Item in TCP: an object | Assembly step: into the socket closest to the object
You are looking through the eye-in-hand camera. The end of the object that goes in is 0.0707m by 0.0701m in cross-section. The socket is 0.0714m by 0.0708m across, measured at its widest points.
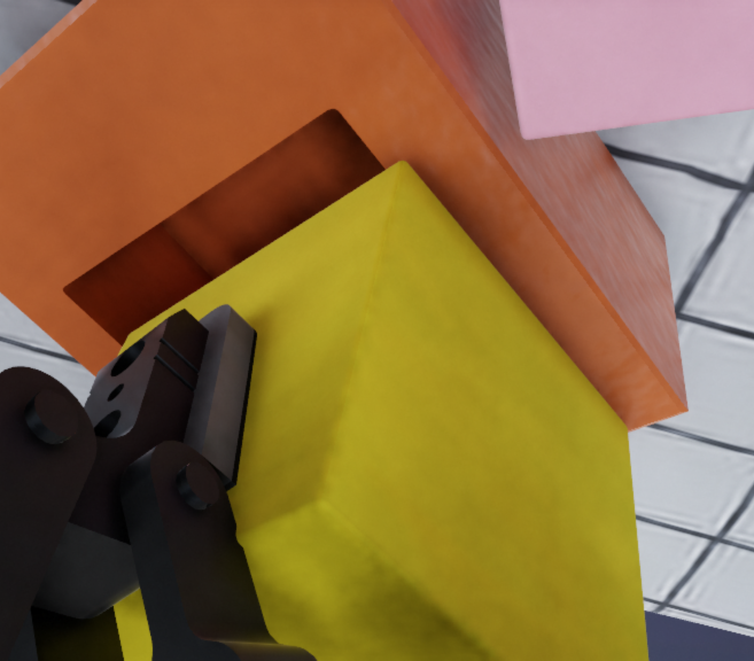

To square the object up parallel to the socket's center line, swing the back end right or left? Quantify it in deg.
left, 1 deg
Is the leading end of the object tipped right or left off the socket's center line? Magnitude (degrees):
left, 1 deg
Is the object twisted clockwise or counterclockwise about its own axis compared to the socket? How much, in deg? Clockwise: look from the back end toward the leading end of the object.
counterclockwise, 1 deg
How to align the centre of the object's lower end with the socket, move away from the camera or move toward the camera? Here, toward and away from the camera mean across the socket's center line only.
toward
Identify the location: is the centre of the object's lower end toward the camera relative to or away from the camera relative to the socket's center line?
away
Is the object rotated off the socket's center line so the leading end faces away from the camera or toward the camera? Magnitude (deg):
0 deg
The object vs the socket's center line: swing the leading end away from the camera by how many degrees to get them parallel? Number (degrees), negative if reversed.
0
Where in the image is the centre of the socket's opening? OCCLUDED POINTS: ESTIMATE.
[309, 342]
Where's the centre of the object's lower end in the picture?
[373, 378]
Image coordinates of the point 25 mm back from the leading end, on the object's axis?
[352, 475]
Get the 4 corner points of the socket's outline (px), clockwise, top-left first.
[60, 289], [334, 105], [568, 397], [293, 504]
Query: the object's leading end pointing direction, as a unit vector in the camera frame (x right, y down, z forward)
[0.17, -0.64, 0.75]
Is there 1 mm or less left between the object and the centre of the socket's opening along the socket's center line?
yes
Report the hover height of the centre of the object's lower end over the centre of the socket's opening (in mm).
1.0 mm
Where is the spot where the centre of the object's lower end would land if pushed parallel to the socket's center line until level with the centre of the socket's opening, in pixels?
[374, 375]
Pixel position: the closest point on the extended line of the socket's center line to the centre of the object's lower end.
[308, 345]
